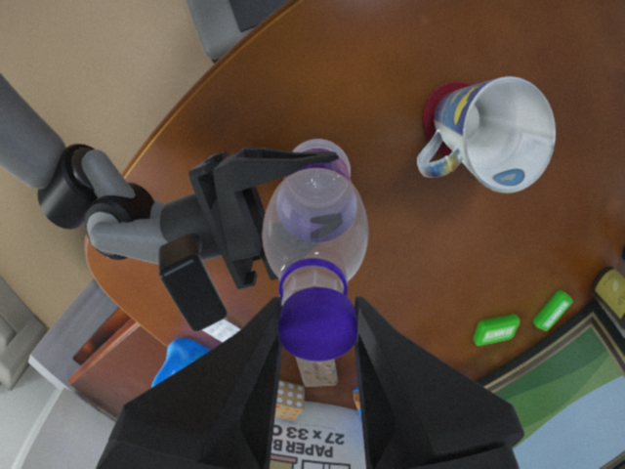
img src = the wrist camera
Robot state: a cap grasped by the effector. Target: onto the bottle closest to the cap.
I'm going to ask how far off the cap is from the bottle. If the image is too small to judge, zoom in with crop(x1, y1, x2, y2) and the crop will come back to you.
crop(260, 250, 390, 380)
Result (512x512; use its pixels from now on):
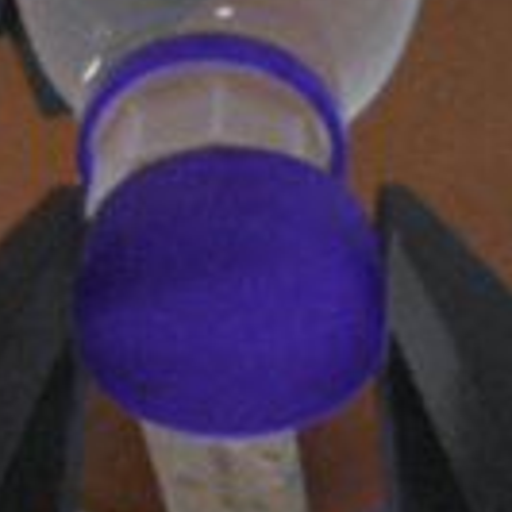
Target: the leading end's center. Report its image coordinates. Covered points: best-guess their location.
(229, 263)
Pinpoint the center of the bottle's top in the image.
(208, 225)
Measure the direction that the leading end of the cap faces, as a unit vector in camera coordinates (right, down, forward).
[0.01, -0.43, 0.90]
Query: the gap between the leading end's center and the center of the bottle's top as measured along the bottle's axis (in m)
0.0026 m
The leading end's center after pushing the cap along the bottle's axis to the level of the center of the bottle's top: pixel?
(230, 245)
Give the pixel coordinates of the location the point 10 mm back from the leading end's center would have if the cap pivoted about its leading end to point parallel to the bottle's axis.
(228, 336)
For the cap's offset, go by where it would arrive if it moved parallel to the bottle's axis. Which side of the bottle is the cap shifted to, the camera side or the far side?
The far side, 2.7 mm.
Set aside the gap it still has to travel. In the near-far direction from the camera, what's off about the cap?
It's too far from the camera.
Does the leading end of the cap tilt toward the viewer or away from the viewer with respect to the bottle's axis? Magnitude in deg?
Away, 2 degrees
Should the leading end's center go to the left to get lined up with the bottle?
Yes
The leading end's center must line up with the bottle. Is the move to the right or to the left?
Left
